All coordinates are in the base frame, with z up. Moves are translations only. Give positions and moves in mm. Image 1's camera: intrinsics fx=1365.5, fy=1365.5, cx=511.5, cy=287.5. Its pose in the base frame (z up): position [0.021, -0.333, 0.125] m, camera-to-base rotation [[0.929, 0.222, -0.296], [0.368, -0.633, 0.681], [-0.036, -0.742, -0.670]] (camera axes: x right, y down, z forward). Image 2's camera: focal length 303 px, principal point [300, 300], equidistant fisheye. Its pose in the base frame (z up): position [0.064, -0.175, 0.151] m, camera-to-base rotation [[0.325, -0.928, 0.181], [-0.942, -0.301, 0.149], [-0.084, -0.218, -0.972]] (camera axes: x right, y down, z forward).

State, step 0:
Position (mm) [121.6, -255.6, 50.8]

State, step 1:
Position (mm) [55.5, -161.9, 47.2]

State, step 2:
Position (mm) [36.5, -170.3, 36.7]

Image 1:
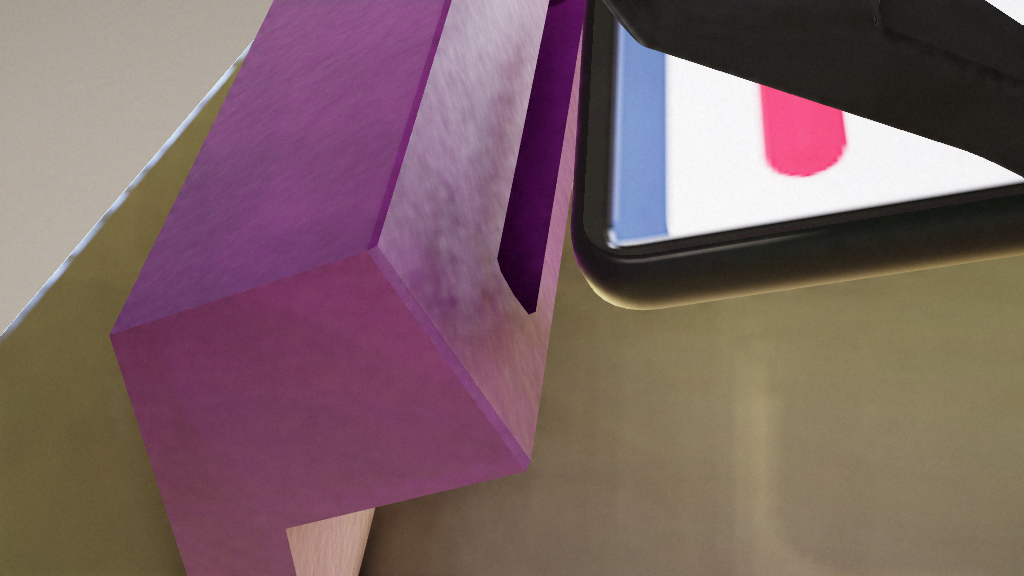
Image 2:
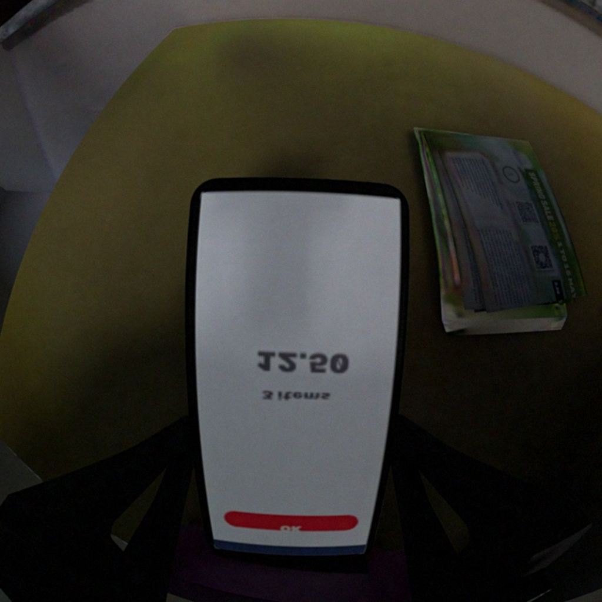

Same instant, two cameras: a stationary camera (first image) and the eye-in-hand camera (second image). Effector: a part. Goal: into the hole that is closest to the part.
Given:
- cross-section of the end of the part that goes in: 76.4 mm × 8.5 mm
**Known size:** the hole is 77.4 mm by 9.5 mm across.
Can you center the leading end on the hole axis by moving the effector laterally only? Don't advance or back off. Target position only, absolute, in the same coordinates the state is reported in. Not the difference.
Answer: [36.5, -170.6, 36.9]
